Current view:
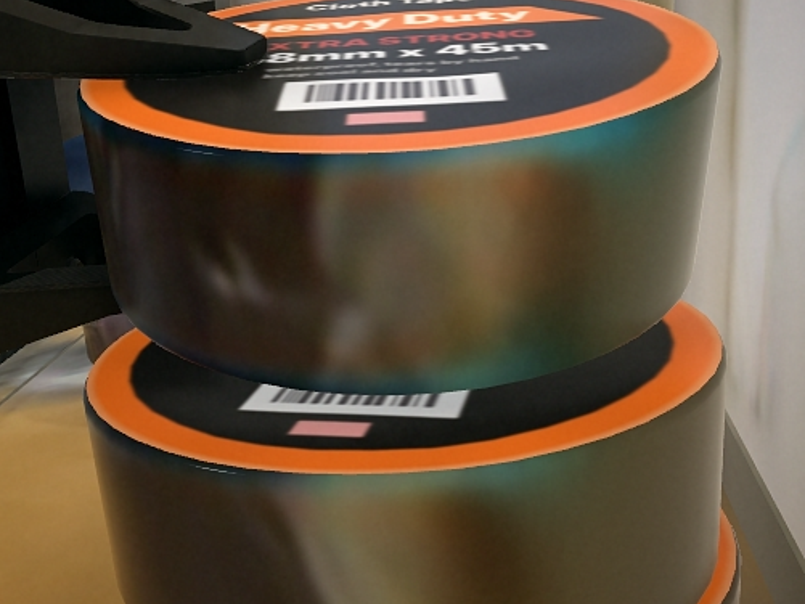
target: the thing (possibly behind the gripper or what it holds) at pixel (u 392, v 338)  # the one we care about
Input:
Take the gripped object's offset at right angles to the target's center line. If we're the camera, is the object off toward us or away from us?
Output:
away from us

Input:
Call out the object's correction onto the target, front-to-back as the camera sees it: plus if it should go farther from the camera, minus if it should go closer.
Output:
-23.8 mm

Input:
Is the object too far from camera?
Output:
Yes

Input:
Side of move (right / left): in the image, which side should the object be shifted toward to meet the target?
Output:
Left

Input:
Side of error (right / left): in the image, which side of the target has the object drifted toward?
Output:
Right

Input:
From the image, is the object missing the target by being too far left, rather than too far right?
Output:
No

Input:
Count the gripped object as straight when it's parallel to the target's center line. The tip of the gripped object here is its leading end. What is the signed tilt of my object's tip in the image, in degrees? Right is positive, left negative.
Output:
-2°

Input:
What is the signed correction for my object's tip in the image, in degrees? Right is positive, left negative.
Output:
2°

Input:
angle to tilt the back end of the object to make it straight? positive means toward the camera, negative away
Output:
-11°
